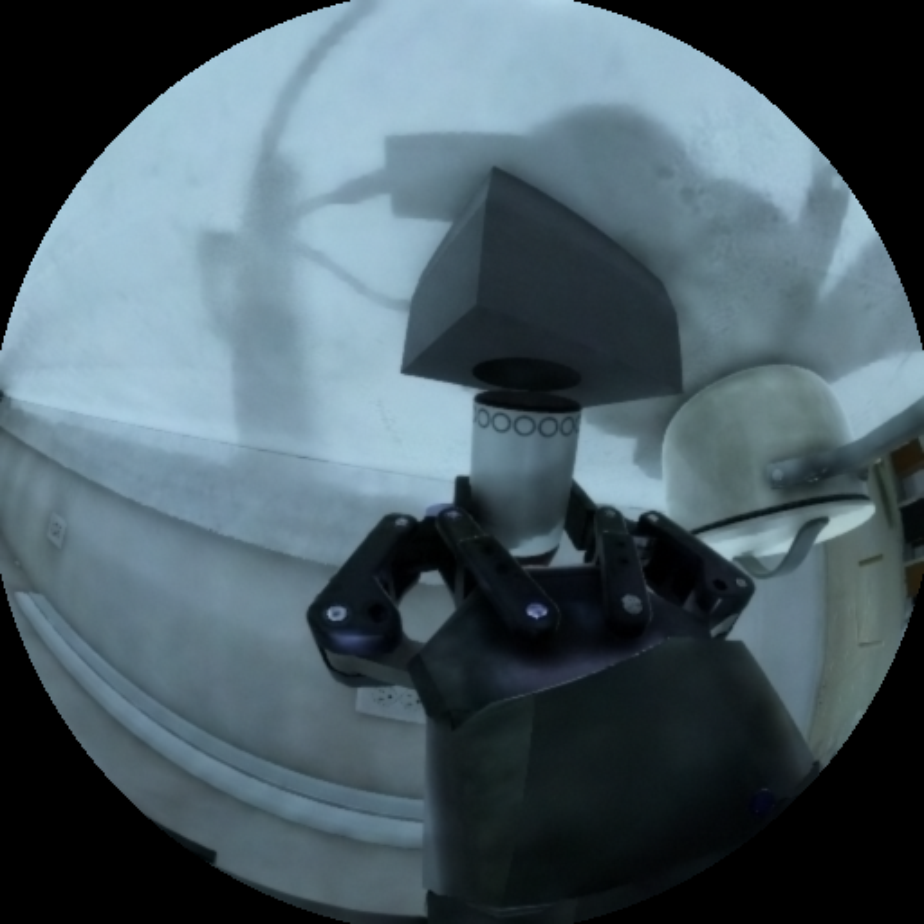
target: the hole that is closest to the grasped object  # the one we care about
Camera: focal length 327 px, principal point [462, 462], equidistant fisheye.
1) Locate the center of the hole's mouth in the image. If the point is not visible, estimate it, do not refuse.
[526, 376]
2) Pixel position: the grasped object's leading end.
[528, 397]
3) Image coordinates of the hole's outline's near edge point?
[527, 357]
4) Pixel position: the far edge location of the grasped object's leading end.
[528, 391]
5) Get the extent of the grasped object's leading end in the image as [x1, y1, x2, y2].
[474, 390, 581, 407]
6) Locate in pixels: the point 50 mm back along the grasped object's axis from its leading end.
[518, 500]
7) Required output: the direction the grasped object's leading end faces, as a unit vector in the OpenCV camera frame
[0.03, -0.94, -0.34]
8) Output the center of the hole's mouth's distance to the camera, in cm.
15.1 cm
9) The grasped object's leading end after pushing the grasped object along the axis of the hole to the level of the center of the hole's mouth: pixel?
[529, 375]
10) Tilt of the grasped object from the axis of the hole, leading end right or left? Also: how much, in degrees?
right, 1 degree
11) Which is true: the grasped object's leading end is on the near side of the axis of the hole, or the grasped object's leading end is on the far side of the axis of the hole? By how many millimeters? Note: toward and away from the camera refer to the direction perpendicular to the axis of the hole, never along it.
Can't tell exactly from this view: somewhere between 8.0 mm to the near side and 5.0 mm to the far side. A closer look or another angle would help.
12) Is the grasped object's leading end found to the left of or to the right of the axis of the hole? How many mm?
right, 1.2 mm
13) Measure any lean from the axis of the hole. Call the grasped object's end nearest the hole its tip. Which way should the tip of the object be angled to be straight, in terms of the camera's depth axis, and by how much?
Away from the camera, 21°
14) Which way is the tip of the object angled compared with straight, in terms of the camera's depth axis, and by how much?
Toward the camera, 21°
